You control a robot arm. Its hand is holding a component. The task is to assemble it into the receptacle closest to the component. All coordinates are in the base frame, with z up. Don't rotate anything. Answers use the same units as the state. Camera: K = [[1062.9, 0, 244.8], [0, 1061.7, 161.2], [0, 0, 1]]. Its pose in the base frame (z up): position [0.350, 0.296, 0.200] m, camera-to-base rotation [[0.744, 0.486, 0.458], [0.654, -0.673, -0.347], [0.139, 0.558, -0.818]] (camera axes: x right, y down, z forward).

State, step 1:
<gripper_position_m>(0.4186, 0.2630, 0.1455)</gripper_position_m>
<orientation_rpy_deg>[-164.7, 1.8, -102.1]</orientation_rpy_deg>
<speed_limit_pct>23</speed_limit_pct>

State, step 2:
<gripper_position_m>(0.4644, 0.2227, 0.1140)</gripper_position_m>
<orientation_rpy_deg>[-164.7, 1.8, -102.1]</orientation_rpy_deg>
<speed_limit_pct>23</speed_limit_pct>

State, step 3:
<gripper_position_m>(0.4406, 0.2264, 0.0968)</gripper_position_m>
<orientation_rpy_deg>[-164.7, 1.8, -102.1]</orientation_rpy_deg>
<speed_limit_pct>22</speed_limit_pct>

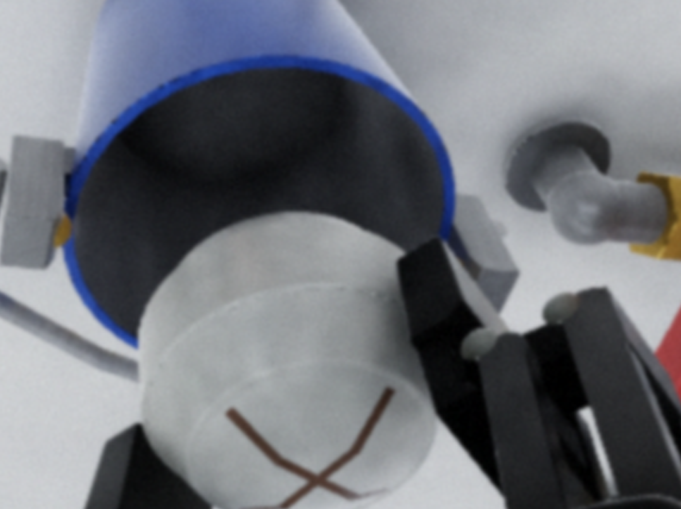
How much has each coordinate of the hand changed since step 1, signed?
(0.0220, -0.0366, -0.0487)

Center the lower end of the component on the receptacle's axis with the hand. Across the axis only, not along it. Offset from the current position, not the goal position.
(-0.0022, 0.0016, 0.0000)
